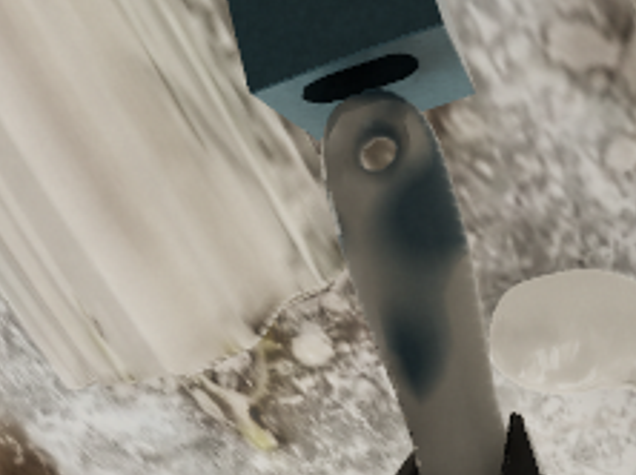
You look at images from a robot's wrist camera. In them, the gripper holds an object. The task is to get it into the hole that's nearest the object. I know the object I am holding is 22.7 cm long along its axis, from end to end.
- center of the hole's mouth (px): (360, 79)
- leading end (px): (362, 96)
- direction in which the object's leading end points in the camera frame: [-0.28, -0.94, 0.18]
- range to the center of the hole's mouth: 17.2 cm
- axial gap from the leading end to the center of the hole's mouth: 3 mm
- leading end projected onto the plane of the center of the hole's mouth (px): (358, 83)

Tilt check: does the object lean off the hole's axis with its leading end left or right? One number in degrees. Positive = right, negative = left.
-1

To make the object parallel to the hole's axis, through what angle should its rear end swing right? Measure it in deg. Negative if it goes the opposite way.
-1

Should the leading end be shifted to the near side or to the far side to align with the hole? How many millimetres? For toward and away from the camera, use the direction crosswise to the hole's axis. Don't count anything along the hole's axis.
2 mm to the near side

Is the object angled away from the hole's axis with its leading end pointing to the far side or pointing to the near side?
far side
